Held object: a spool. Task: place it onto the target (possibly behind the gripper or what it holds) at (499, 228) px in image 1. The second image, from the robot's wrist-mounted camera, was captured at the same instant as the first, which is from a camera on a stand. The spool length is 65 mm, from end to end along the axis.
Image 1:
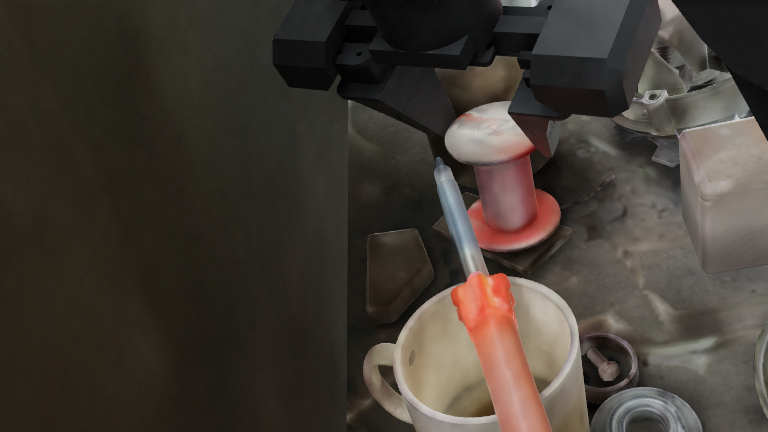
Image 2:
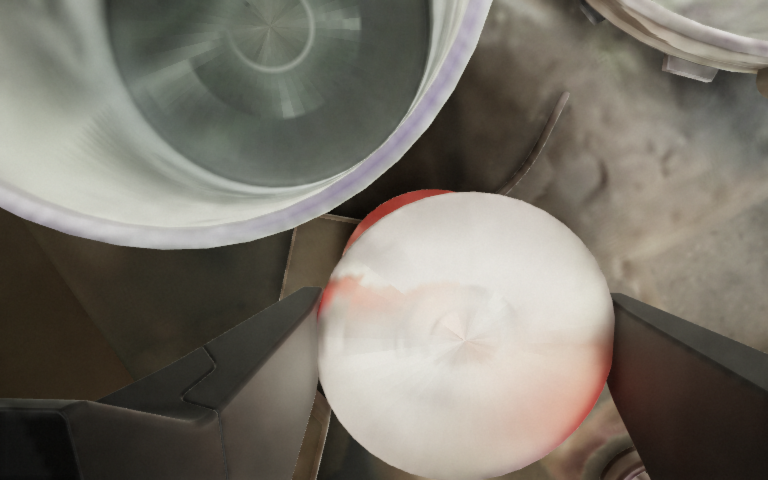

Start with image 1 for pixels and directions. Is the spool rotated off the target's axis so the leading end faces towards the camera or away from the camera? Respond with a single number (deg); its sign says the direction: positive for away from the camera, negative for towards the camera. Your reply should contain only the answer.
-4

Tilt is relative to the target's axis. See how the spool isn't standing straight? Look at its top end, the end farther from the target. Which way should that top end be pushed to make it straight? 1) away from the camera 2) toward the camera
2

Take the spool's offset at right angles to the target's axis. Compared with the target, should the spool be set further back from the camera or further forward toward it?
Further back

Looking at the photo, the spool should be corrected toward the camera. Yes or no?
No

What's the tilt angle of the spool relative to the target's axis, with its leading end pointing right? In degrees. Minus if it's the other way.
-1
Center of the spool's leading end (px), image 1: [511, 220]
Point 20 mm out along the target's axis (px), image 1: [494, 204]
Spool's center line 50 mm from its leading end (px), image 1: [498, 153]
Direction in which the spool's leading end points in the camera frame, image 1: [0.24, 0.74, 0.63]
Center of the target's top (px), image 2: [405, 286]
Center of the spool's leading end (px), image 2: [429, 279]
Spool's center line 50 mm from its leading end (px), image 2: [450, 320]
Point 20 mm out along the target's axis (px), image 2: [410, 304]
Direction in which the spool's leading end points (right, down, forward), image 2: [0.00, -0.10, 0.99]
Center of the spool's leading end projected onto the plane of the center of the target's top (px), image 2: [427, 275]
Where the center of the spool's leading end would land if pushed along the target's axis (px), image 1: [513, 226]
